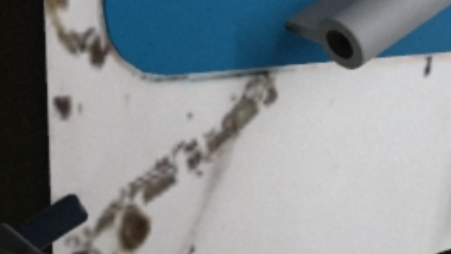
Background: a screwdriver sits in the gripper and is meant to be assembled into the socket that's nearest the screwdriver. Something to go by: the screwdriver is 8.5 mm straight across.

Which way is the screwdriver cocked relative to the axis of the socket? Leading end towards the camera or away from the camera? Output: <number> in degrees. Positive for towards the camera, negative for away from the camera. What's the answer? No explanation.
12
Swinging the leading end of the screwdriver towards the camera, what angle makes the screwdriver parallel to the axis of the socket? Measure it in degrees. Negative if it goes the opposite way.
-12
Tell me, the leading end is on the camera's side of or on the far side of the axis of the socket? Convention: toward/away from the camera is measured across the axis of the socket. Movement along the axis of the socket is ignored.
Far side
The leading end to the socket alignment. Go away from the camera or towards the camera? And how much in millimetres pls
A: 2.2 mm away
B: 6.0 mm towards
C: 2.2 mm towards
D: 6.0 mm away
B
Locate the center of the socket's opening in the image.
(339, 44)
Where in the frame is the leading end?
(82, 204)
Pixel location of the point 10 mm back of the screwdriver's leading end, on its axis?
(50, 224)
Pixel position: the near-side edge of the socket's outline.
(347, 39)
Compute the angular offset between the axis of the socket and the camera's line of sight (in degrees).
58 degrees
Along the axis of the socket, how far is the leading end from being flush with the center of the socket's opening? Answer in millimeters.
86.4 mm
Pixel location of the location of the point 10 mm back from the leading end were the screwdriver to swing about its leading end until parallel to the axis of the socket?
(51, 225)
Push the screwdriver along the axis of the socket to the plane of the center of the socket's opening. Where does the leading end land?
(322, 41)
